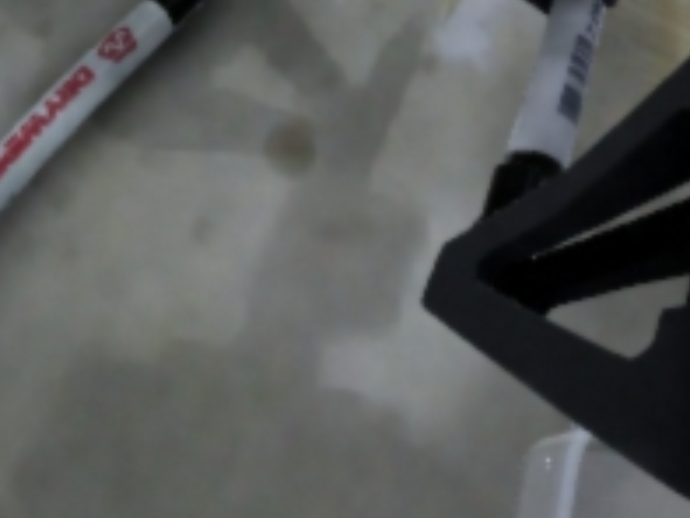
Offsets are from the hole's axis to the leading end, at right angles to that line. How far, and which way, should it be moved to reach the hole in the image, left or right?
2.6 mm right
